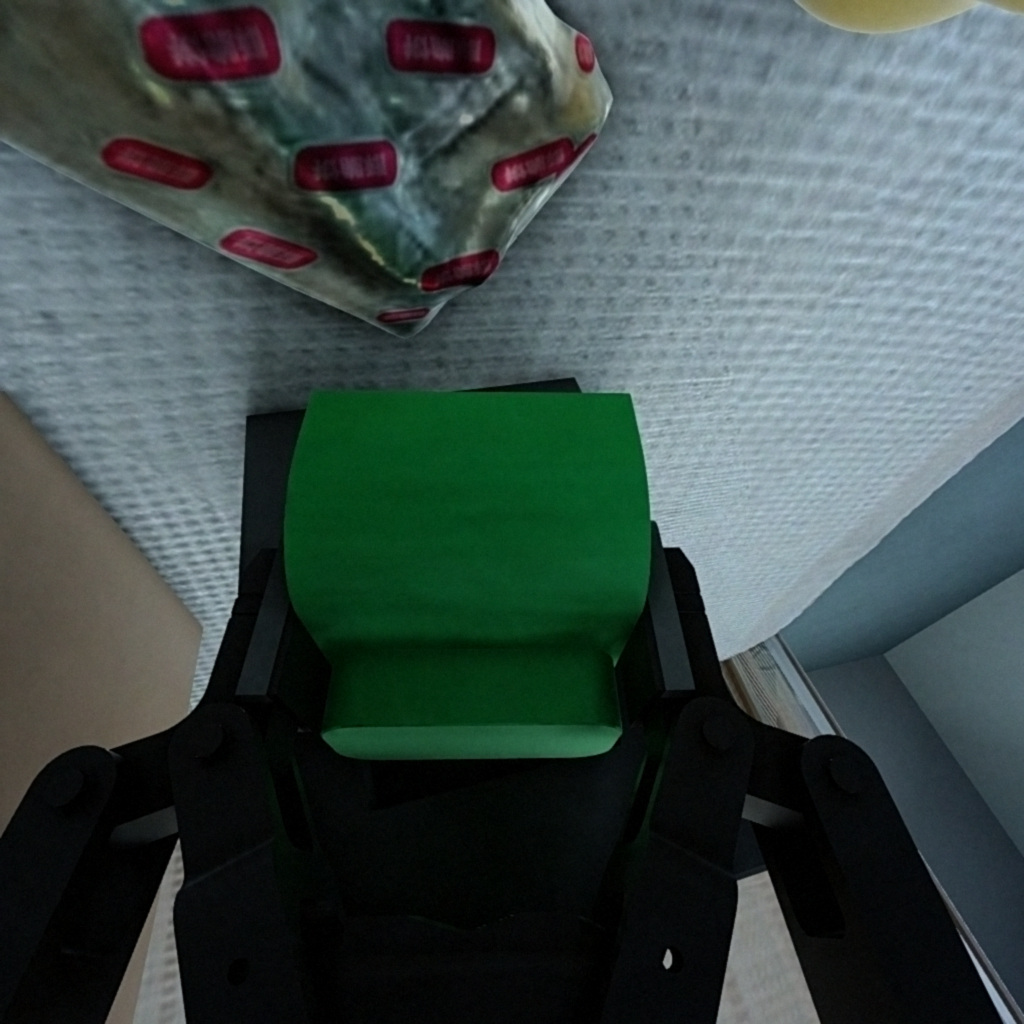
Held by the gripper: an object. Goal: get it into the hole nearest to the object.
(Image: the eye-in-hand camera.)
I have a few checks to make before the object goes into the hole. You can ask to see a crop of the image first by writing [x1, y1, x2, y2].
[210, 380, 810, 980]
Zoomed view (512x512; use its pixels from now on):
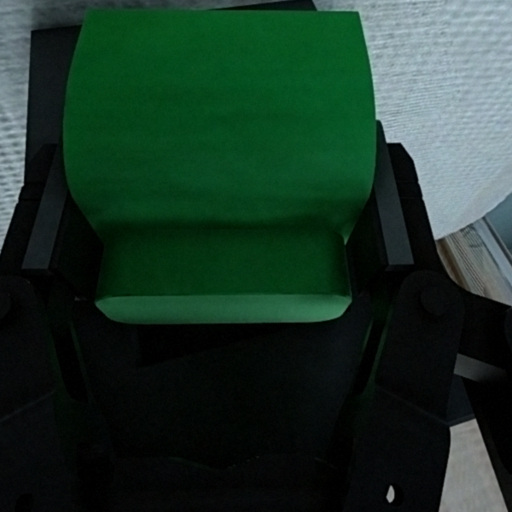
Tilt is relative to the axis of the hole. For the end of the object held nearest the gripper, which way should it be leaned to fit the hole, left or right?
right
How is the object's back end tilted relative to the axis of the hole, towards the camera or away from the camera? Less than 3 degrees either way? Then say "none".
none
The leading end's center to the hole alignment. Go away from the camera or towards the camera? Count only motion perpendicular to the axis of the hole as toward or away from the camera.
towards
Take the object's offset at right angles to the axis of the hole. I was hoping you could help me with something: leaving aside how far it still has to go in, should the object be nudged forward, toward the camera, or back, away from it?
forward
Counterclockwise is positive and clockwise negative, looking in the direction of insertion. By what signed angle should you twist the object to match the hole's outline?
+13°
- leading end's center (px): (228, 228)
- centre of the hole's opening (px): (228, 244)
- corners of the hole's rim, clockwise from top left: (116, 187), (298, 153), (354, 309), (131, 369)
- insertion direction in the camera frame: [-0.06, 0.60, 0.79]
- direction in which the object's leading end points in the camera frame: [-0.03, 0.59, 0.81]
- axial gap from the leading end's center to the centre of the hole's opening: 5 mm
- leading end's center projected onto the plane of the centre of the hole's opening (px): (228, 235)
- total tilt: 2 degrees
